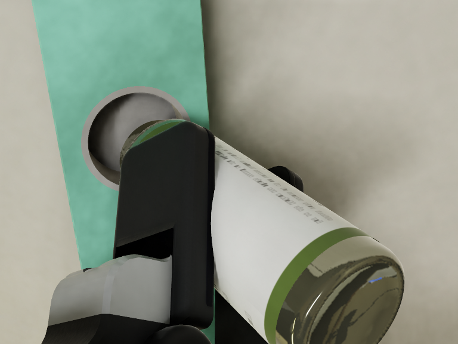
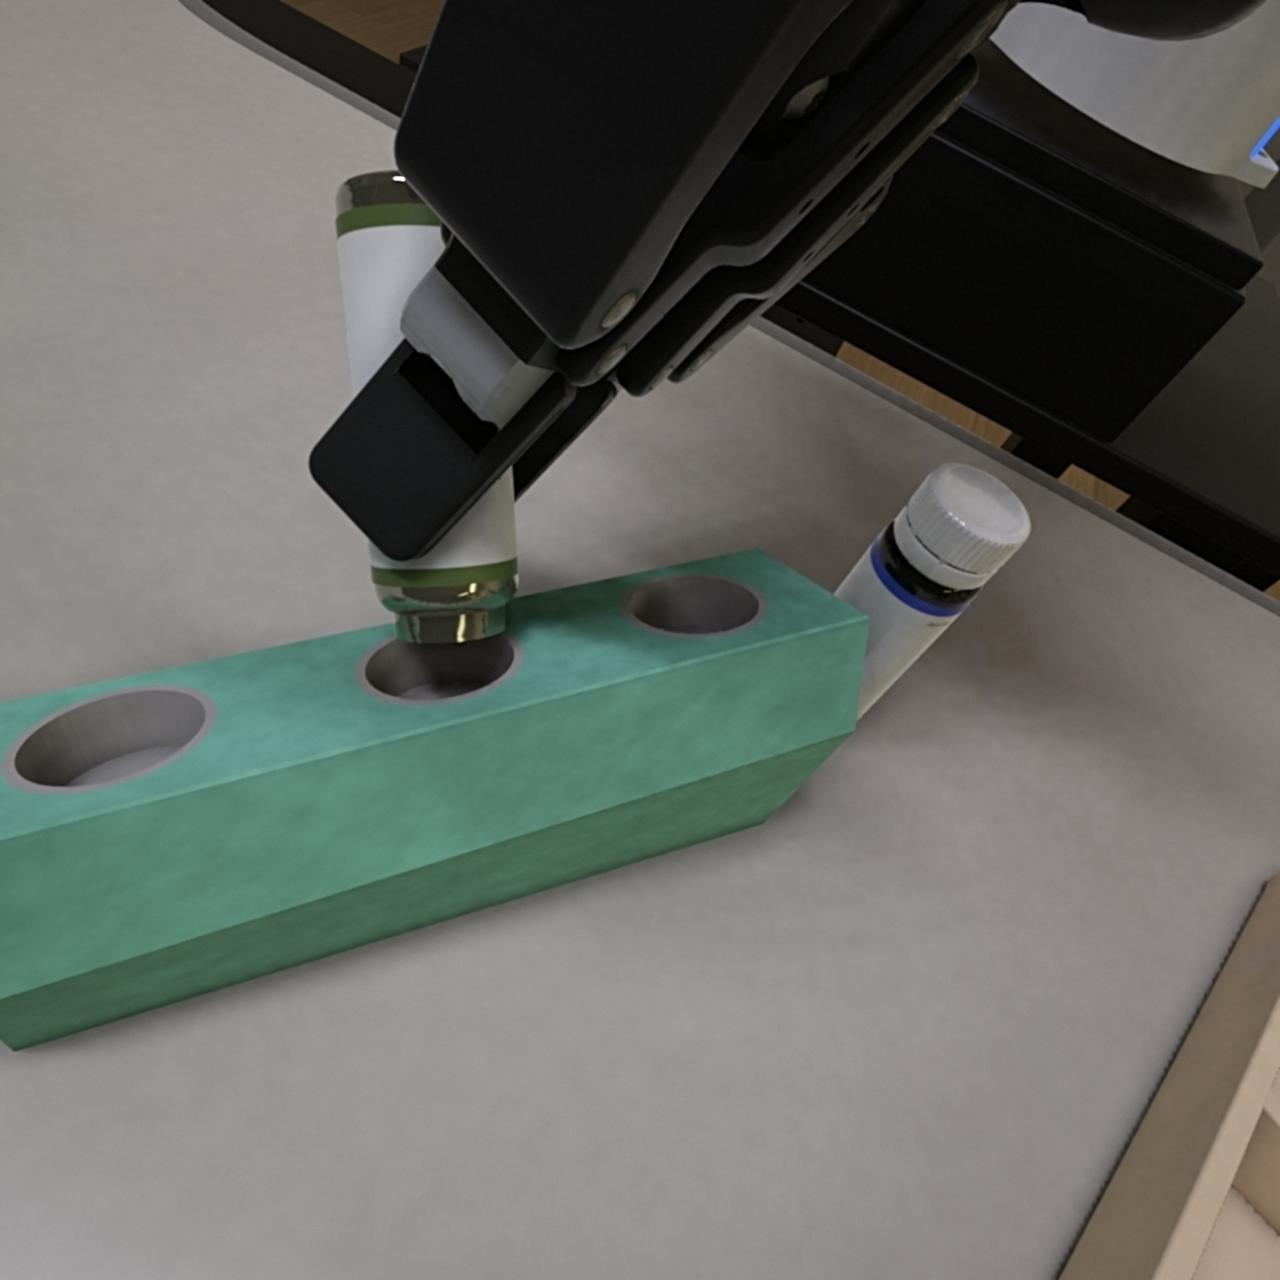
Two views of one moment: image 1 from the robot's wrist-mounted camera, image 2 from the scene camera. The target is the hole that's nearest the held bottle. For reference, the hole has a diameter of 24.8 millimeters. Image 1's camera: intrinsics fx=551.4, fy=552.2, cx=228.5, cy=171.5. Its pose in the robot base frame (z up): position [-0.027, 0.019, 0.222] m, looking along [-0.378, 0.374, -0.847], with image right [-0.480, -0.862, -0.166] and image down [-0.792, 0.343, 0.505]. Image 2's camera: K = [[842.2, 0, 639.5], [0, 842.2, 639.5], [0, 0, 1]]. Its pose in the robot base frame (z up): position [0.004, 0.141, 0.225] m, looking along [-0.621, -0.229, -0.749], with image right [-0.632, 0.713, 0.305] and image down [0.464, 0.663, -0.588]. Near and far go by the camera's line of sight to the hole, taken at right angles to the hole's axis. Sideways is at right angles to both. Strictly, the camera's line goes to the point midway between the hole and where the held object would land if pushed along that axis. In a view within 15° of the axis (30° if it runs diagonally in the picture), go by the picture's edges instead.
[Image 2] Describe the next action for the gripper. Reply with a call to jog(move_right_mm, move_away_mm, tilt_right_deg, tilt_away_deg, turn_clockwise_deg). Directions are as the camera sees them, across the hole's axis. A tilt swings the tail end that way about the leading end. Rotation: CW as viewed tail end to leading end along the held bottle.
jog(-2.4, -3.3, -3, -15, 0)
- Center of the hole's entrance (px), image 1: (139,141)
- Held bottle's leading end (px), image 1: (154,155)
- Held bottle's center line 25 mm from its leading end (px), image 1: (207,199)
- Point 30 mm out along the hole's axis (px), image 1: (166,187)
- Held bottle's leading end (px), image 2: (450,630)
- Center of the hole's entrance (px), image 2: (440,660)
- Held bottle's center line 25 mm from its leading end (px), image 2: (438,482)
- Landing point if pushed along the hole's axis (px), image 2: (453,649)
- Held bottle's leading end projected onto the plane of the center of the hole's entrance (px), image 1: (151,150)

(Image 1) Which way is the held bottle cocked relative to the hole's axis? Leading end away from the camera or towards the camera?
Towards

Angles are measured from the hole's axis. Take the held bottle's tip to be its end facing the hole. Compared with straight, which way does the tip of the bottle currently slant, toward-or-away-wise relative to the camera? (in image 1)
Toward the camera

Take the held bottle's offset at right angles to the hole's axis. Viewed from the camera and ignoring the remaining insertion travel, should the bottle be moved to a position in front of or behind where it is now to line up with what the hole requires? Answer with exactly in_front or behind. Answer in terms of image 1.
in_front

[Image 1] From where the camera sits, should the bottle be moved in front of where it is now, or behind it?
in front
